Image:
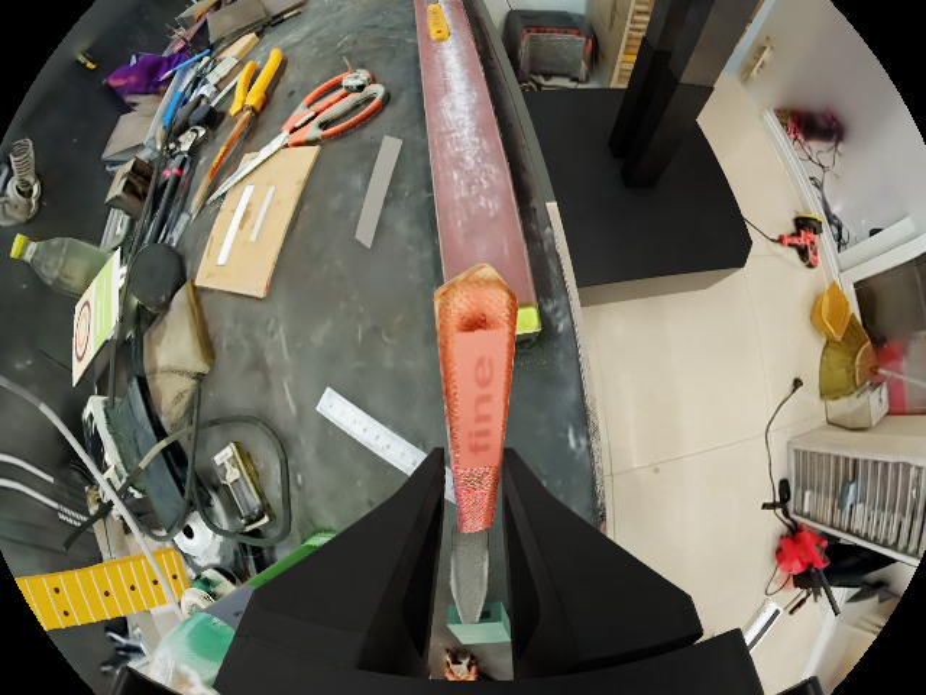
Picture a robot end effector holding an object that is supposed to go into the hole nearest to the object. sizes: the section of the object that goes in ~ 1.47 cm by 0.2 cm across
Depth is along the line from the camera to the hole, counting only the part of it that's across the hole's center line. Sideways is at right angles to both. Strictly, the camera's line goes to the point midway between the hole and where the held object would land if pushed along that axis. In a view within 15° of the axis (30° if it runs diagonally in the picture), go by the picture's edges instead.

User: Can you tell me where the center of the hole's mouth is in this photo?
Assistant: (475, 615)
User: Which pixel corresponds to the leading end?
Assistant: (470, 622)
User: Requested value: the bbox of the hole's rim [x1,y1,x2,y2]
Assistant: [460, 610, 491, 620]
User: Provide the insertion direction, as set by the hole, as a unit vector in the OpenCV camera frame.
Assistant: [0.23, 0.90, 0.38]
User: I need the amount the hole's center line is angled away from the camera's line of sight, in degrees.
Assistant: 26 degrees
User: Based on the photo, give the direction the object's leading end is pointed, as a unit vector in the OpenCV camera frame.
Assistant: [0.01, 0.93, 0.38]
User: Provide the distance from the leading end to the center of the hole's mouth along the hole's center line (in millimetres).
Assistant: 4 mm
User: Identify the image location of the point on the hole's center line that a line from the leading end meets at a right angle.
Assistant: (473, 612)
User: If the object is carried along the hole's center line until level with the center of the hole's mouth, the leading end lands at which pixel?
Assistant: (471, 625)
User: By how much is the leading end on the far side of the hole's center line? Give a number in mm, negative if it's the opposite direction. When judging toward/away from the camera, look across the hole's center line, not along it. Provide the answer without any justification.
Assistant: -5
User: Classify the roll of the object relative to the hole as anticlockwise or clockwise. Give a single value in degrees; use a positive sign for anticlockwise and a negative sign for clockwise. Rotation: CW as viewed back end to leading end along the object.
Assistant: 12
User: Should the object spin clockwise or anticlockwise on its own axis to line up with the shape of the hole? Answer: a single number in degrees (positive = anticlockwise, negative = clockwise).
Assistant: -12
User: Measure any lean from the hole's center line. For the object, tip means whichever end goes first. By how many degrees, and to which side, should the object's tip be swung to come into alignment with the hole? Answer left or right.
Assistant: 12 degrees, right
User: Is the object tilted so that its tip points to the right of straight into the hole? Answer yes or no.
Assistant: no
